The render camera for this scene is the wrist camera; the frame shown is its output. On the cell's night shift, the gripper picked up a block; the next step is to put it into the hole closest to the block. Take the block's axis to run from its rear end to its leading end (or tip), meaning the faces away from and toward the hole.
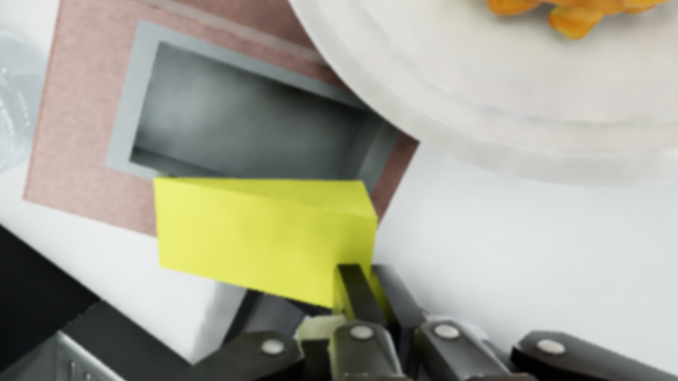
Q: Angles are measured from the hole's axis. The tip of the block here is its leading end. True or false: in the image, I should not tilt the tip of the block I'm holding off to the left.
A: False
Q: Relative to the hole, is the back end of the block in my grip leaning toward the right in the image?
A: No
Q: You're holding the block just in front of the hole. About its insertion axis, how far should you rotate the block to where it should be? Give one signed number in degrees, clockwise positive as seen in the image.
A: +18°
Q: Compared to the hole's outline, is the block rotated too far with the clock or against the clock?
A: against
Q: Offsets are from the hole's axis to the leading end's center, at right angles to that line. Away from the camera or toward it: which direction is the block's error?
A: Away from the camera.
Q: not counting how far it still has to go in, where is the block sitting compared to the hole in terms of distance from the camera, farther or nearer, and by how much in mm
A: farther, 24.4 mm
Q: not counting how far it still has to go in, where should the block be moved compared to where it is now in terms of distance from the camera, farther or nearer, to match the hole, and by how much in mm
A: nearer, 24.4 mm
